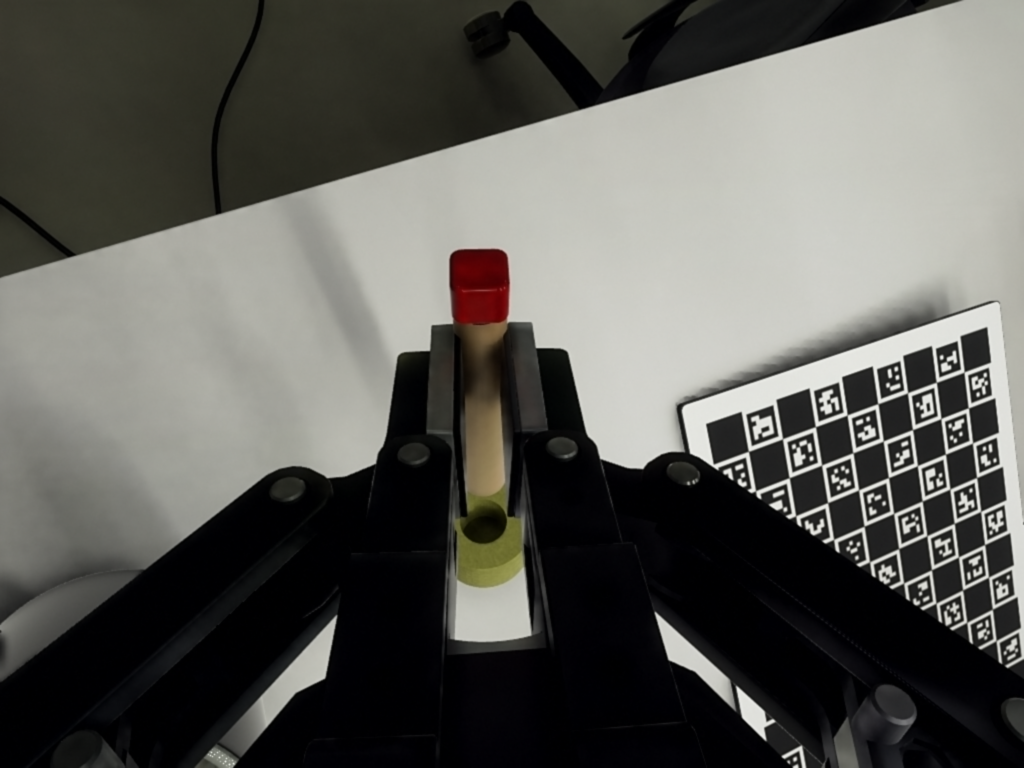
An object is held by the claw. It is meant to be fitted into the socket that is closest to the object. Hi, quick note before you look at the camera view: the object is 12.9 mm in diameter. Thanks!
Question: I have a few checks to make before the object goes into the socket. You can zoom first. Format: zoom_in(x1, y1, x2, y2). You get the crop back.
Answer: zoom_in(340, 350, 640, 650)
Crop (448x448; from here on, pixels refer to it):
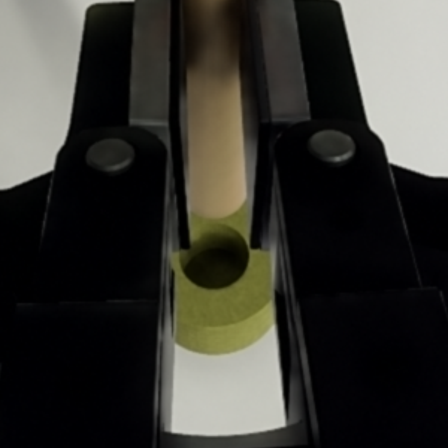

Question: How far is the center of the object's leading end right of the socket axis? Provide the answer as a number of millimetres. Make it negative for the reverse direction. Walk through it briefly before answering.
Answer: Leading end at [214, 188], socket at [214, 255]
Gap along the axis ≈ 43.2 mm
Pushed straight in, it lands at [218, 273]
Its miss has a component of 3.2 px right
Scale that way ≈ 4.33 px/mm
Offset = 3.2 / 4.33 = 0.7 mm
Final answer: 0.7

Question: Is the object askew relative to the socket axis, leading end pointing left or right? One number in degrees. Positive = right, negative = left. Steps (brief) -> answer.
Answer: Leading end at [214, 188]
50 mm back along its center line: [210, 38]
If it were straight, that would be at [206, 40]
The difference has a component of 4.4 px right
At about 6.56 px/mm, that's 4.4 / 6.56 = 0.7 mm
Its tail end leans asin(0.7 / 50) = 1° that way, so its leading end points left
Final answer: -1

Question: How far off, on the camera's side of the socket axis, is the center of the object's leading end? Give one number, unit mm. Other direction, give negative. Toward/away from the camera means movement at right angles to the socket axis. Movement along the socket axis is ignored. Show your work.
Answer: Leading end at [214, 188], socket at [214, 255]
Gap along the axis ≈ 43.2 mm
Pushed straight in, it lands at [218, 273]
Its miss has a component of 17.6 px closer to the camera
Scale that way ≈ 4.09 px/mm
Offset = 17.6 / 4.09 = 4.3 mm
Final answer: 4.3

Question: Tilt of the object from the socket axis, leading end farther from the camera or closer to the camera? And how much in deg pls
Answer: 0°

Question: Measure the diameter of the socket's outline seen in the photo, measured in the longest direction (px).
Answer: 70 px

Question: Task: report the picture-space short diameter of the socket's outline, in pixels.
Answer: 66 px

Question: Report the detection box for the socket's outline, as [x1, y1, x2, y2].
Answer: [178, 223, 249, 289]

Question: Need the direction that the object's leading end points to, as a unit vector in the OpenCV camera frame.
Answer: [-0.03, 0.57, 0.82]
